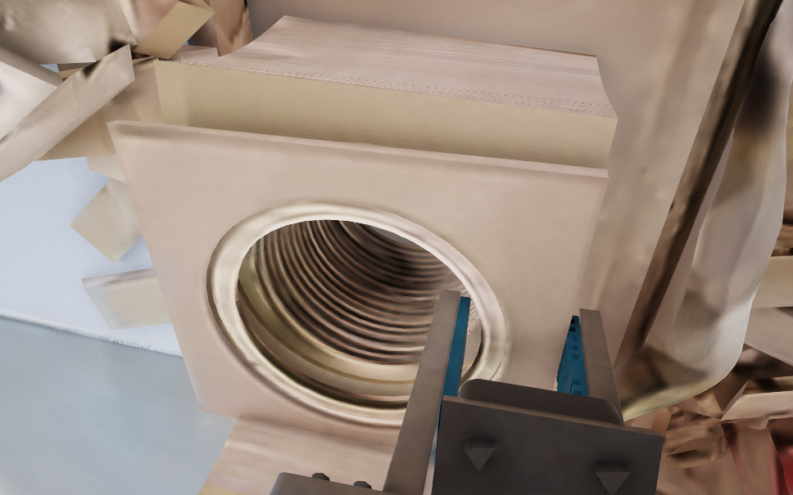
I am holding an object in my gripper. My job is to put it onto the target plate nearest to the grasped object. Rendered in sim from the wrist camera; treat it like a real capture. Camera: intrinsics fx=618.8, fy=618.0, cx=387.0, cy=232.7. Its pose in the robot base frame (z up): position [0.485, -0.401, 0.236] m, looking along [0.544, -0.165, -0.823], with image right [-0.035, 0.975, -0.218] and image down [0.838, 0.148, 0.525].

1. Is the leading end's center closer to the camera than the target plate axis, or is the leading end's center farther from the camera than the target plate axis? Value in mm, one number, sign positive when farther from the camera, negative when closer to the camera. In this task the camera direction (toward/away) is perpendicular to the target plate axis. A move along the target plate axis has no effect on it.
7.7
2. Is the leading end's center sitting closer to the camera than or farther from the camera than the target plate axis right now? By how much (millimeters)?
7.7 mm farther
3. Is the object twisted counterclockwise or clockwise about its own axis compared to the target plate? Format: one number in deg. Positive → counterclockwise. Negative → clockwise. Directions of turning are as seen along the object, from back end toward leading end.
2
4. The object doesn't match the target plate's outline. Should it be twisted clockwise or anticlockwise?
clockwise
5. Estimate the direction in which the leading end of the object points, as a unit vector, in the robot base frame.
[-0.11, -0.01, -0.99]
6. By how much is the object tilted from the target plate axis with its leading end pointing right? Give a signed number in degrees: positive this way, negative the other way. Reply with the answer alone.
-2
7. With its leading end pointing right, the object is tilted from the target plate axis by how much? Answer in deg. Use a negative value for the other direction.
-2
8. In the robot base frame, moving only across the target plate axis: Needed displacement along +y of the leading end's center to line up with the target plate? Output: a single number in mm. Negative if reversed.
0.3
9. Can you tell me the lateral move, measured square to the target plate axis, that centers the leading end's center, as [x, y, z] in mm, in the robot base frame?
[-8.0, 0.3, 0.0]
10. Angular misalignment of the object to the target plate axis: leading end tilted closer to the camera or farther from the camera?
Closer
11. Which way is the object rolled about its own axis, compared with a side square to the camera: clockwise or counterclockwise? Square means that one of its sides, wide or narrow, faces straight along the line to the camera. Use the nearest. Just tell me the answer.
Counterclockwise
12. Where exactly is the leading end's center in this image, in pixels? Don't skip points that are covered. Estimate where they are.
x=356, y=316
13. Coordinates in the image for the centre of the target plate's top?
x=365, y=278
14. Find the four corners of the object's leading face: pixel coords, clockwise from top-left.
x=117, y=117, x=607, y=167, x=533, y=463, x=208, y=403
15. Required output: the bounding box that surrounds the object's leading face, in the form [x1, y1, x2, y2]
[117, 117, 607, 463]
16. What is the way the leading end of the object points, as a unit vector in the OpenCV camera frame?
[0.21, -0.62, 0.76]
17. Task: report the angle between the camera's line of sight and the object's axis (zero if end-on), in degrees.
49
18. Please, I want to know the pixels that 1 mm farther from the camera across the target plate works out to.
2.5
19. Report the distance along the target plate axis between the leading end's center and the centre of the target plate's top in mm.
9.4 mm
